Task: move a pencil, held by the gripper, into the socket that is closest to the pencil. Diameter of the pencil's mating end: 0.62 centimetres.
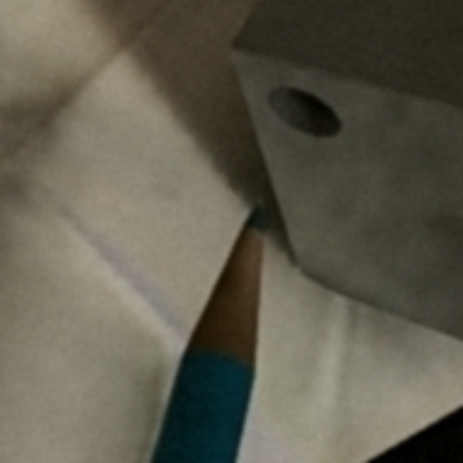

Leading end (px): (264, 186)
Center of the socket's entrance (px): (303, 112)
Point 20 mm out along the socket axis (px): (227, 263)
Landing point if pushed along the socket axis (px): (305, 104)
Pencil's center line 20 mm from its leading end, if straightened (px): (173, 365)
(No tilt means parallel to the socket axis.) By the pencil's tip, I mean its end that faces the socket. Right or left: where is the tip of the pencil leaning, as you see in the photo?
left
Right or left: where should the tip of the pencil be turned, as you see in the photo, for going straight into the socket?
right
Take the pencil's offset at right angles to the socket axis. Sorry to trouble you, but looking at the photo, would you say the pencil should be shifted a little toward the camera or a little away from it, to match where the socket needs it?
away
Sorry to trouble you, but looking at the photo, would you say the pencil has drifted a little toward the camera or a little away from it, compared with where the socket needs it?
toward
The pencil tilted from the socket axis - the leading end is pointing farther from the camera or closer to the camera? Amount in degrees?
Farther, 11°
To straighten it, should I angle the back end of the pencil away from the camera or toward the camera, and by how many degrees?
Away from the camera, 11 degrees
